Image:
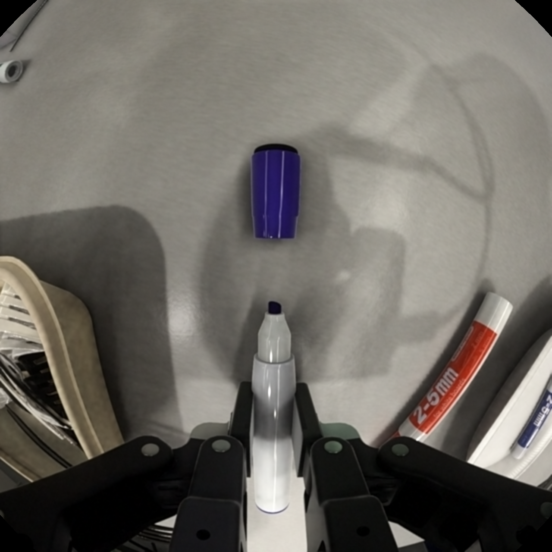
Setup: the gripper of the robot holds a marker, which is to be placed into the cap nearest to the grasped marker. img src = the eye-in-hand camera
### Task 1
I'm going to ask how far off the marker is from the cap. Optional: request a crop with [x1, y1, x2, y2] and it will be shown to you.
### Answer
[180, 200, 400, 420]
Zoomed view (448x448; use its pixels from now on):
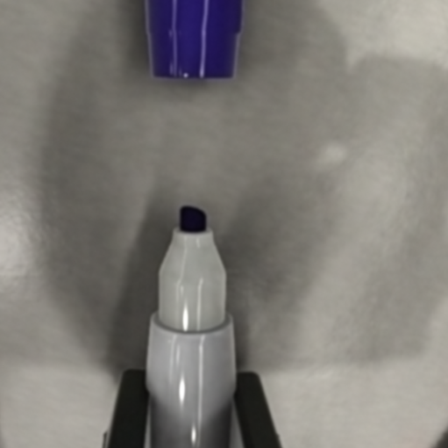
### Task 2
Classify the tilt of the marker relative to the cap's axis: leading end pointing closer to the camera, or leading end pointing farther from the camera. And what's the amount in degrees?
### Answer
4 degrees farther
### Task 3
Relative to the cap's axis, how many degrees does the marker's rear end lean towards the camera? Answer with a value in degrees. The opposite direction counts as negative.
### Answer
+4
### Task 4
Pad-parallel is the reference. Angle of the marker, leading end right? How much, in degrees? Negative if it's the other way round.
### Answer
-1
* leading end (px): [191, 204]
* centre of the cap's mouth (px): [193, 77]
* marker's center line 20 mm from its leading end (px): [189, 311]
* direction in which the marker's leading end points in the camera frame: [0.01, -1.00, -0.09]
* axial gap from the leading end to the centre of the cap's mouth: 22 mm
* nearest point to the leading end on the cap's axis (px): [191, 200]
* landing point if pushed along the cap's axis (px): [192, 77]
